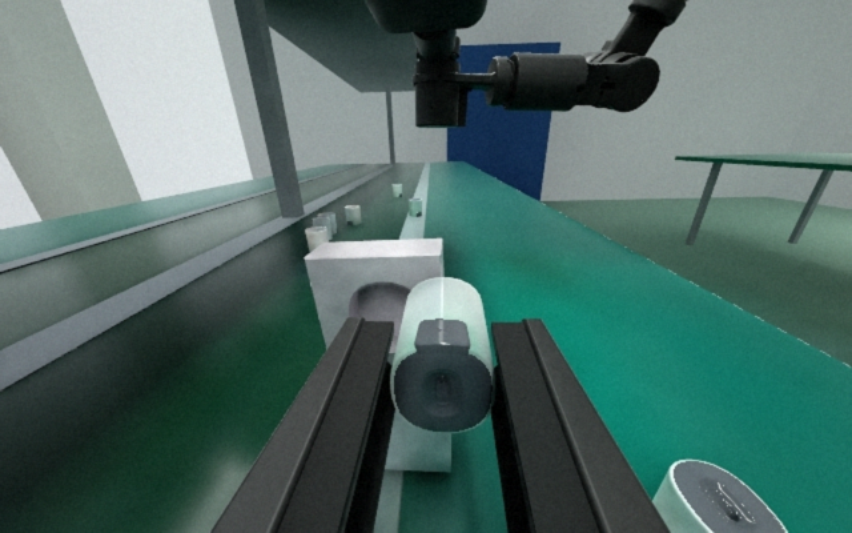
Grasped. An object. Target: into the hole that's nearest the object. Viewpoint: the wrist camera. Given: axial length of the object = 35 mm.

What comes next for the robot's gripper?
Move the object 20 mm left and 7 mm away from the camera. Then guide it straight in.
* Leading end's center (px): x=443, y=315
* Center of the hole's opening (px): x=386, y=319
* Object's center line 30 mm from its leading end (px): x=442, y=378

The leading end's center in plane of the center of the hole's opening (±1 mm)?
Yes
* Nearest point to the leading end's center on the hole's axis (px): x=386, y=319
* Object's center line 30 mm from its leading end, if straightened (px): x=440, y=378
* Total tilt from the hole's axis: 1°
